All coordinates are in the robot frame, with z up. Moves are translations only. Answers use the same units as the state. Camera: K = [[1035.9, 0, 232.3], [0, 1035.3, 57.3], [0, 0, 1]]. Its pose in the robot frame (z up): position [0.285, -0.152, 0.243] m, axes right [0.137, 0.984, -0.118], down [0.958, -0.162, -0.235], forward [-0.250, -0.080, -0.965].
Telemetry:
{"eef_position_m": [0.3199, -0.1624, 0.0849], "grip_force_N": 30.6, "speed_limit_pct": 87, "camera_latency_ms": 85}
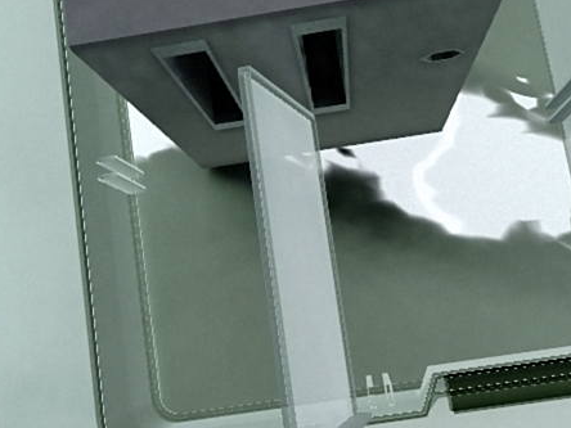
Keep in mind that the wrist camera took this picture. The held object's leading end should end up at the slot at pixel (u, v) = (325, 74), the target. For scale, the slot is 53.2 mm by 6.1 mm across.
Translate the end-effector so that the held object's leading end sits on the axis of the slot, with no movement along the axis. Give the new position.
[0.3199, -0.1549, 0.0845]
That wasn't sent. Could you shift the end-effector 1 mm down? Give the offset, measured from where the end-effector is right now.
[0.0000, 0.0000, -0.0010]
